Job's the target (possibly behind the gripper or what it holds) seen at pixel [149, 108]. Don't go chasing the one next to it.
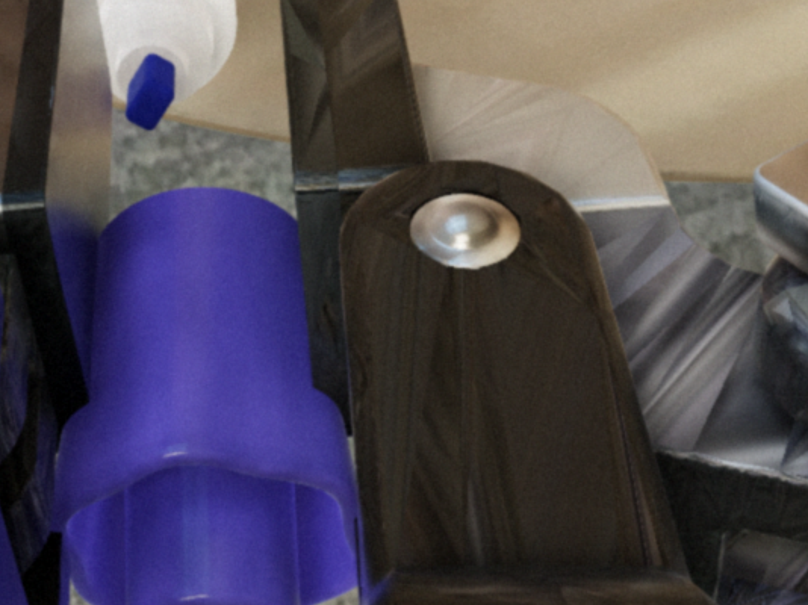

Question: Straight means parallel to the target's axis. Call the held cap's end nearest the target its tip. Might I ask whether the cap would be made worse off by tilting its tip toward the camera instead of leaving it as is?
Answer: Yes

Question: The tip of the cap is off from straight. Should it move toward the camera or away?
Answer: away

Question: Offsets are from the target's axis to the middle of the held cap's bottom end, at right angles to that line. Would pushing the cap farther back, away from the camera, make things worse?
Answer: No

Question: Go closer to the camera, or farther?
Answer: Farther.

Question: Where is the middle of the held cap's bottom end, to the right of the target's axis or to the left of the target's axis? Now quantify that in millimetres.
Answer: 4.5 mm right

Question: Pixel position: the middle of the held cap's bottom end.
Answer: [202, 262]

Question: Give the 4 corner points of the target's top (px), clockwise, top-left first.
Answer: [149, 79], [178, 98], [150, 136], [121, 117]

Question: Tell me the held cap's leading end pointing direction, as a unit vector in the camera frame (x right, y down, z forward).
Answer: [0.03, -0.65, 0.76]

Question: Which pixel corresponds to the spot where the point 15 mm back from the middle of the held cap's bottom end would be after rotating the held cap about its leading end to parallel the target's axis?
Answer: [205, 388]

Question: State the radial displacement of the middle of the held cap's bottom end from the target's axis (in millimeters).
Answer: 5.3
